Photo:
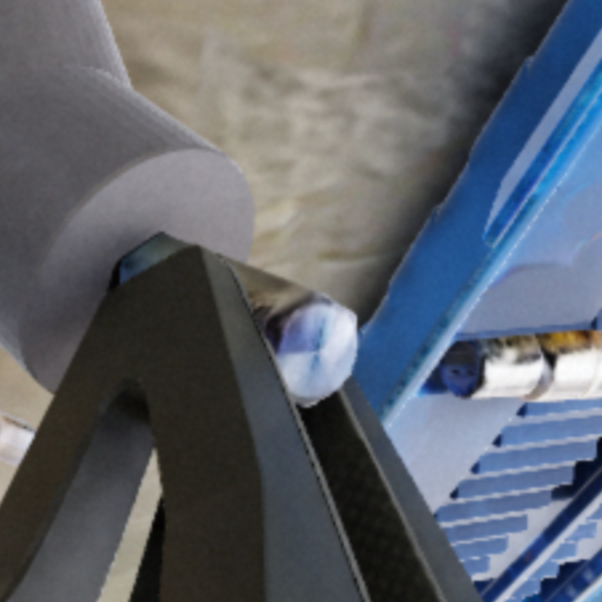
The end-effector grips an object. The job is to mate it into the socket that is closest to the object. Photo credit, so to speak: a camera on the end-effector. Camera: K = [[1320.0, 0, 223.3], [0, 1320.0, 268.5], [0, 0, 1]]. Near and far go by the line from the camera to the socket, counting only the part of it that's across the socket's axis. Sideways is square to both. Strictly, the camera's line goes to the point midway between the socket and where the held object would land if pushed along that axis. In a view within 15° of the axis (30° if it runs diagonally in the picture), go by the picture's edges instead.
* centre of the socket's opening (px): [146, 279]
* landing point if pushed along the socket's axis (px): [146, 273]
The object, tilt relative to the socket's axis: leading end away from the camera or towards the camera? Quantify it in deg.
away, 22°
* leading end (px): [157, 281]
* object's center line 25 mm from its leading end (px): [286, 338]
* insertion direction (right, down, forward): [-0.65, -0.50, 0.57]
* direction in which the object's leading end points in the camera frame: [-0.53, -0.21, 0.82]
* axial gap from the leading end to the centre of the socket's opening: 2 mm
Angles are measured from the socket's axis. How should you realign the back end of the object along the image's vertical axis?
Tilt it down
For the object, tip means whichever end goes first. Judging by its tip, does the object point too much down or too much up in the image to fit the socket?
down
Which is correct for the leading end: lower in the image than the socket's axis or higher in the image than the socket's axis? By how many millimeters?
higher, 1 mm
